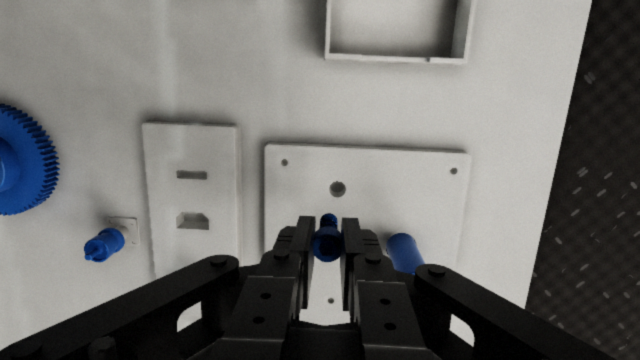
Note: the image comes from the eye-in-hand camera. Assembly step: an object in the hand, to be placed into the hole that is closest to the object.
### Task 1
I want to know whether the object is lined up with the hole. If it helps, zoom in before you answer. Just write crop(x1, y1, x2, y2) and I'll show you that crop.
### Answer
crop(270, 140, 370, 240)
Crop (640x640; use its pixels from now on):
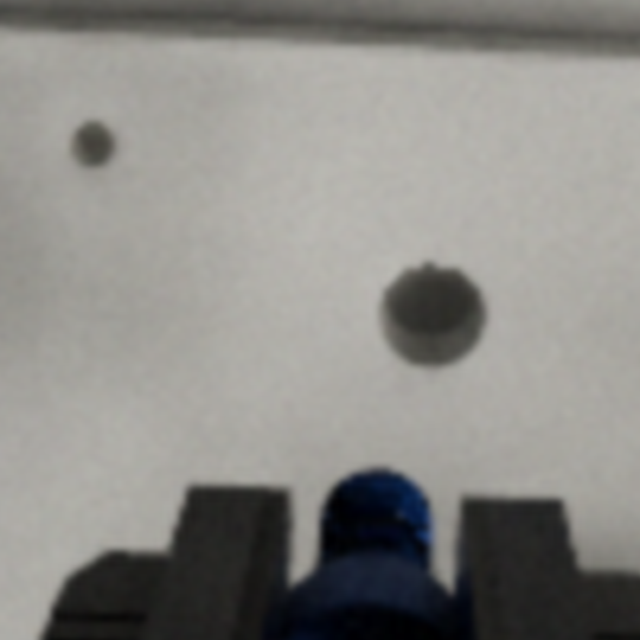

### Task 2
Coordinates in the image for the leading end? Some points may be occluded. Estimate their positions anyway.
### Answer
[376, 518]

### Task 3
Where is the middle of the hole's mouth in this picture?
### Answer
[431, 316]

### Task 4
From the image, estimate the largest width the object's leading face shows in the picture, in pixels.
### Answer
112 px

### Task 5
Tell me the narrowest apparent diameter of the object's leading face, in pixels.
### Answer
102 px

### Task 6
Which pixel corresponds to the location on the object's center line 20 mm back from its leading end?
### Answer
[370, 637]

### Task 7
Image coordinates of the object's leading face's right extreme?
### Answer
[432, 518]

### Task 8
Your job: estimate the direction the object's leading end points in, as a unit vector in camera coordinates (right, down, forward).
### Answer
[0.04, -0.29, 0.96]

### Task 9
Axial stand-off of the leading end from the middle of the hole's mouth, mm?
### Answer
27.2 mm

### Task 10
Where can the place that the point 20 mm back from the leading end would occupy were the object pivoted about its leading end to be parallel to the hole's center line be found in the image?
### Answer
[373, 631]

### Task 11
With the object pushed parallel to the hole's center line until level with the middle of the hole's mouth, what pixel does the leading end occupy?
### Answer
[379, 399]

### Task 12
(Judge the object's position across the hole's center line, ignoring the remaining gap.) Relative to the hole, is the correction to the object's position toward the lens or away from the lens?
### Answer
Toward the lens

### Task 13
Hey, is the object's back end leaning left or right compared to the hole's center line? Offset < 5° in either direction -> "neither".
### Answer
neither

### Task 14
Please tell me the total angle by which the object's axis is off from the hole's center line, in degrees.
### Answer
1.4°
